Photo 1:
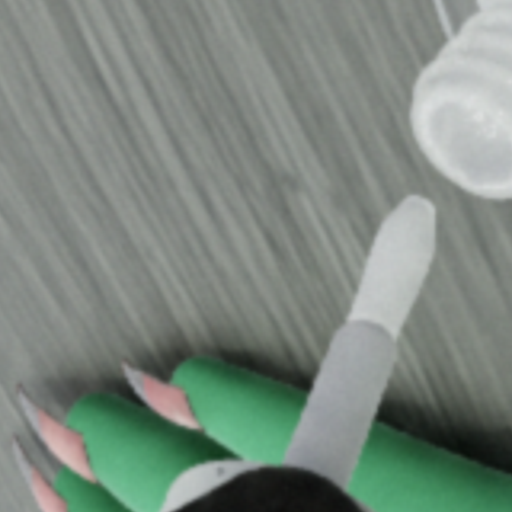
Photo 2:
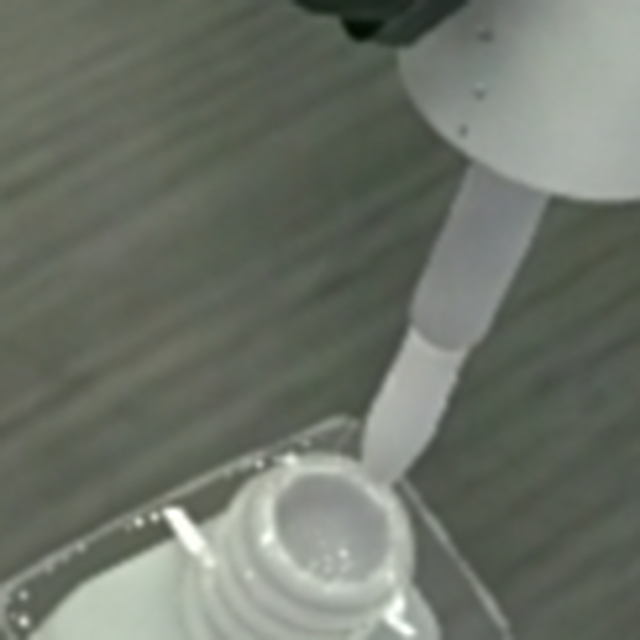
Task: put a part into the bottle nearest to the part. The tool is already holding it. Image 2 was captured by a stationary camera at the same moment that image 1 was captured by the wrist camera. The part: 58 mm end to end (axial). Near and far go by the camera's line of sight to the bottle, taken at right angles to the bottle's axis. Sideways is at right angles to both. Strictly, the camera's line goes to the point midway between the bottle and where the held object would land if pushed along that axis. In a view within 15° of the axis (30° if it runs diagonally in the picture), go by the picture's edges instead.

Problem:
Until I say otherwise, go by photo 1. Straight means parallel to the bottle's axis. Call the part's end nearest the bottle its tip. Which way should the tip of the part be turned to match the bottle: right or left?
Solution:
Right
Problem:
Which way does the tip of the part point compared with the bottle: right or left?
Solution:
Left
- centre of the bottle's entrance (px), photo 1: x=470, y=145
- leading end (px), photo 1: x=420, y=206
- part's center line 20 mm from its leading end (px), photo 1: x=327, y=442
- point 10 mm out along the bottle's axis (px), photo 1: x=393, y=237
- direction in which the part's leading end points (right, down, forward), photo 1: [0.29, -0.74, 0.61]
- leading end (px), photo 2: x=378, y=474
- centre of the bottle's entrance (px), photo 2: x=335, y=526
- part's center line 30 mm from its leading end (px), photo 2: x=571, y=46
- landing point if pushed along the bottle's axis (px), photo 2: x=337, y=525
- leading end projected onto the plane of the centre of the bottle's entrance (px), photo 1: x=470, y=147
